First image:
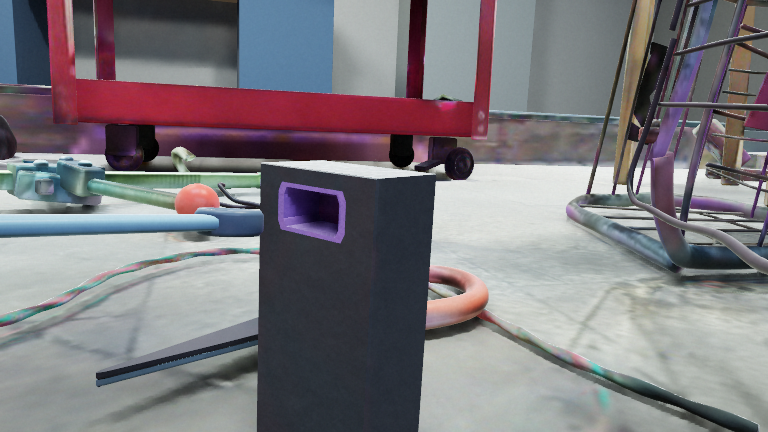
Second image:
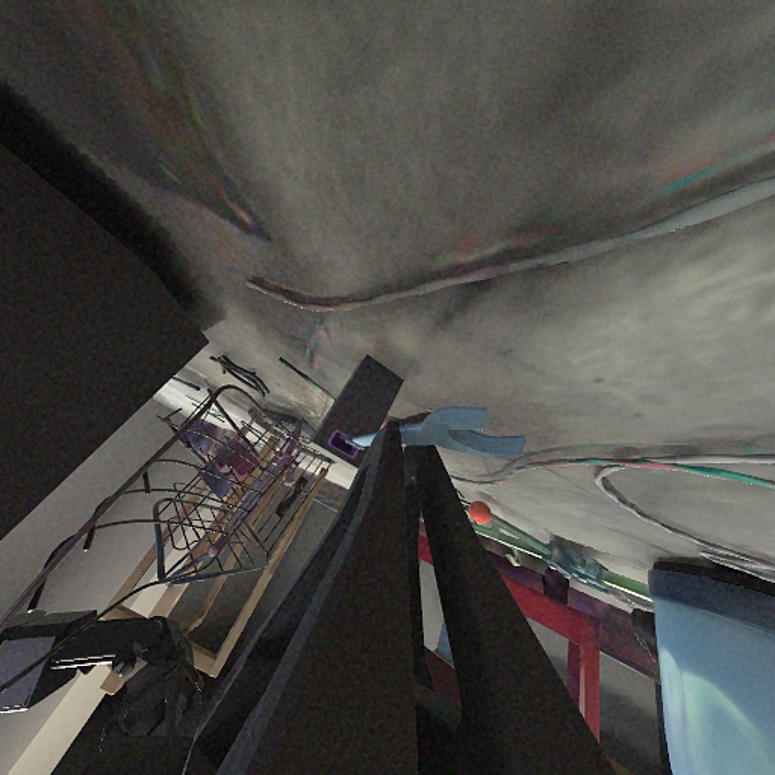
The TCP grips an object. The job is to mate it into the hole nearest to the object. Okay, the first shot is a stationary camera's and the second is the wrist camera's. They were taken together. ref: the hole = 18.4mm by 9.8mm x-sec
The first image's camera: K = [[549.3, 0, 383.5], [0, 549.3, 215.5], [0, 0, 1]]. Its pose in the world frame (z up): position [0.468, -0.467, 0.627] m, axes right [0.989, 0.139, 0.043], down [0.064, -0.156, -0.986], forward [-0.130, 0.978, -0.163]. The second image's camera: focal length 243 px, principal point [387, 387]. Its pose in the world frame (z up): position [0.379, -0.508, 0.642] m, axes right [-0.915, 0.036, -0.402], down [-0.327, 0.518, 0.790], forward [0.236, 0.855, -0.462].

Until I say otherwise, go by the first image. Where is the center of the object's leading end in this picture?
[254, 221]

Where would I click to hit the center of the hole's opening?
[310, 211]

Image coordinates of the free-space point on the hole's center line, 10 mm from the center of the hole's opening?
[277, 215]

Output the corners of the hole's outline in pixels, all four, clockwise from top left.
[284, 186], [339, 195], [337, 238], [283, 225]

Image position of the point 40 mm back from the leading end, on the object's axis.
[59, 224]

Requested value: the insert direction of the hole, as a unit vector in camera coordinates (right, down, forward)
[0.62, -0.10, 0.78]

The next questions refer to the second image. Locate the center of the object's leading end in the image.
[354, 442]

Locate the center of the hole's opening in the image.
[344, 444]

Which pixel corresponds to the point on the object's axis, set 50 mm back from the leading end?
[377, 439]

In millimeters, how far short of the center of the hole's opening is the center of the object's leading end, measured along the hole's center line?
14.8 mm

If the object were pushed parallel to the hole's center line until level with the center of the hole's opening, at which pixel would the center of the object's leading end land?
[347, 443]

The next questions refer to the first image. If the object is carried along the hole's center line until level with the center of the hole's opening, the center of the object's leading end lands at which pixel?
[305, 214]

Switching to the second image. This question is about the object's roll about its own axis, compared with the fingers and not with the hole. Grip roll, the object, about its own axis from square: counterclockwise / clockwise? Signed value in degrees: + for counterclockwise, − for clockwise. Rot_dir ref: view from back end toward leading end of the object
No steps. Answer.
-6.5

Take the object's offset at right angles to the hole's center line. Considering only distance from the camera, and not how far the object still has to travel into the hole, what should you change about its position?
Move it closer to the camera

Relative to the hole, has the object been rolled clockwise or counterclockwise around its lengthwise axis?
counterclockwise

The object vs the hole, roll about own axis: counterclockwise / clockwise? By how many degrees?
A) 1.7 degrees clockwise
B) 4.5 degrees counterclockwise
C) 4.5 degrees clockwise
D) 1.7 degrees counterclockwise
B

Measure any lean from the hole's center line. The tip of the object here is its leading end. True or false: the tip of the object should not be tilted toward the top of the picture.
True

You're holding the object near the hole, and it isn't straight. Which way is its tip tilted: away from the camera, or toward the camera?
away

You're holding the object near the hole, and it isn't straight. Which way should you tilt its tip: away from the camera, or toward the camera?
toward
